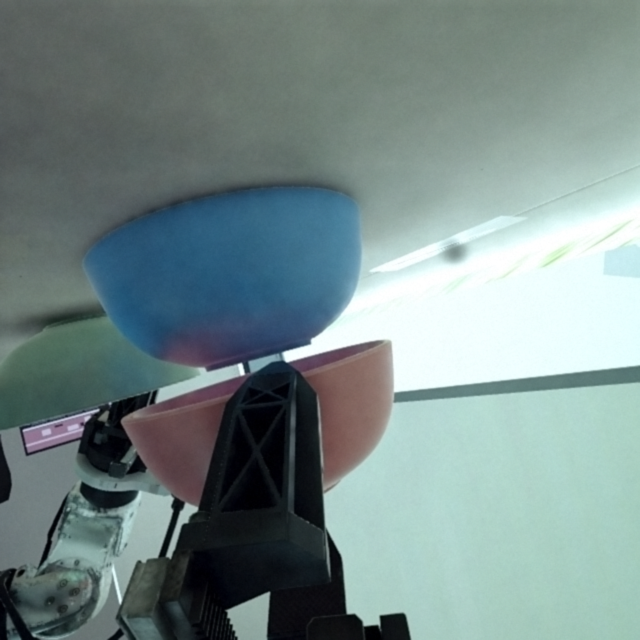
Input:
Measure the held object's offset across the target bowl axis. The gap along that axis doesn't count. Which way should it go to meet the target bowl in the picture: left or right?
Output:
Right
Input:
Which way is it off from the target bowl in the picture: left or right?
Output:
Left
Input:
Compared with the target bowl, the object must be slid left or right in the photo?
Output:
Right
